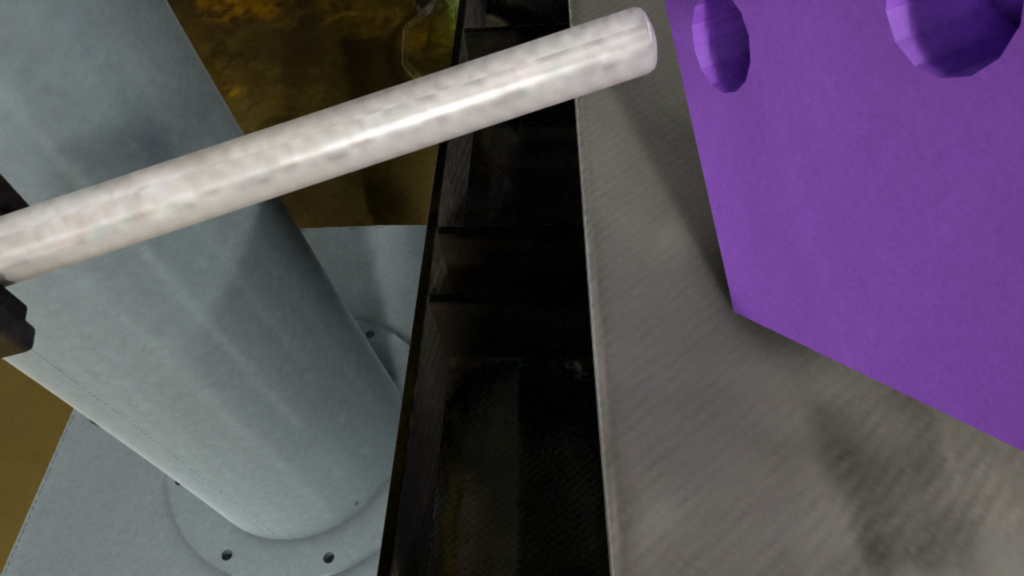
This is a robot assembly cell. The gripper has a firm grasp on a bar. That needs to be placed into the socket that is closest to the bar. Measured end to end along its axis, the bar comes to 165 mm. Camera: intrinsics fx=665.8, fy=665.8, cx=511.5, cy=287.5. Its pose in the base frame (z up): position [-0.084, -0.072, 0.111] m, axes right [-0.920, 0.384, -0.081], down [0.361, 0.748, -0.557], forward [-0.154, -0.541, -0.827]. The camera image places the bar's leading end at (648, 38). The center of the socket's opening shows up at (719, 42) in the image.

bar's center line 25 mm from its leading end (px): (477, 92)
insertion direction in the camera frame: [0.92, -0.36, 0.15]
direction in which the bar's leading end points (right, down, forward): [0.95, -0.31, 0.02]
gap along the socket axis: 12 mm
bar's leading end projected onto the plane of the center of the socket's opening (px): (725, 11)
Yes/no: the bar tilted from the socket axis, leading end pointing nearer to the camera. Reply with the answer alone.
yes
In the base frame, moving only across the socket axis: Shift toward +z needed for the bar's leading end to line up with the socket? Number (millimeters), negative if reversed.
-5
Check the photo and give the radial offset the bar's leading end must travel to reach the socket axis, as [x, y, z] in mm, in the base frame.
[0.0, 0.0, -5.1]
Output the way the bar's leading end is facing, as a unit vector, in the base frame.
[-0.99, 0.13, 0.08]
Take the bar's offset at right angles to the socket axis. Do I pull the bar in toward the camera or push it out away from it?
Push it out away from the camera, 3 mm.
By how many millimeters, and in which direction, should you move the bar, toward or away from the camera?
3 mm away from the camera
